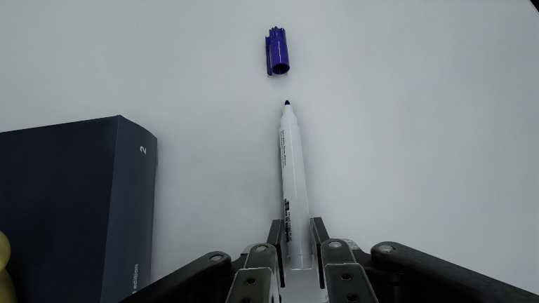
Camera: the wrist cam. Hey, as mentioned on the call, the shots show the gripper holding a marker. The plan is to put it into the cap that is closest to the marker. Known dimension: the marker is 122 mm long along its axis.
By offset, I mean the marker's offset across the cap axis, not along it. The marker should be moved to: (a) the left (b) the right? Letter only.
a

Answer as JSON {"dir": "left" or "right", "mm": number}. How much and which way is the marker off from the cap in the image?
{"dir": "right", "mm": 2.7}

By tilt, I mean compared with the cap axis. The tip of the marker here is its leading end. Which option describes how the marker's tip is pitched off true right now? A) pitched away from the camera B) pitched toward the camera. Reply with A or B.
A

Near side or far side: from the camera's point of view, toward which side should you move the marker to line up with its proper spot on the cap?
Near side
